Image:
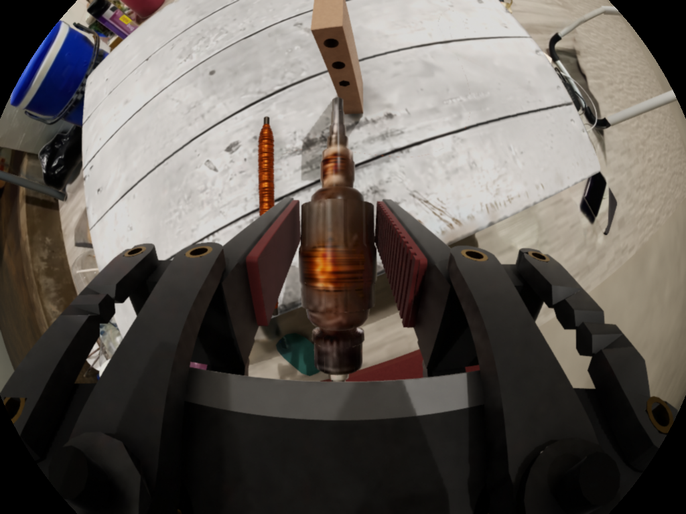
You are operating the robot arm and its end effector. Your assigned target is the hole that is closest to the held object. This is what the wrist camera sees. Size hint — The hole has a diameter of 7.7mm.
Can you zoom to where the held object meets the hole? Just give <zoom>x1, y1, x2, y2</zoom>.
<zoom>280, 10, 410, 140</zoom>
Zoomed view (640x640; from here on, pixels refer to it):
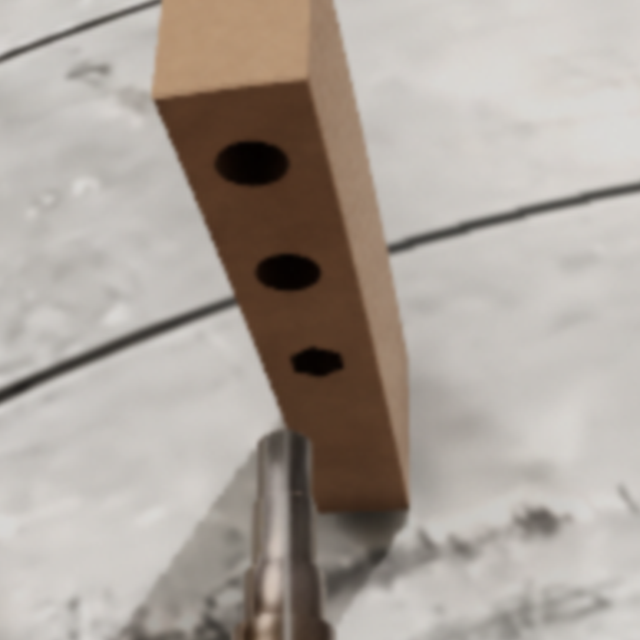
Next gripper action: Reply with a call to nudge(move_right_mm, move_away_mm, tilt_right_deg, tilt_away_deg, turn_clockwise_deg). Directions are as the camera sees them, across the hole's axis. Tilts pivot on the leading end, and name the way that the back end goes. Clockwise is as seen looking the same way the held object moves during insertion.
nudge(0.0, 2.6, -1, 5, 0)
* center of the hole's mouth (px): [288, 272]
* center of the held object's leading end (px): [284, 440]
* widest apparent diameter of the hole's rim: 66 px
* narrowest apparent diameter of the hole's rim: 37 px
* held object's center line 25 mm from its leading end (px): [283, 639]
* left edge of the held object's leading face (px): [257, 440]
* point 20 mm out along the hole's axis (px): [285, 406]
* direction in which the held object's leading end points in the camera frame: [0.00, -1.00, -0.01]
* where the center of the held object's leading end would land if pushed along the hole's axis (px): [288, 260]
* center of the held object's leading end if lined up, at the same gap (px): [284, 451]
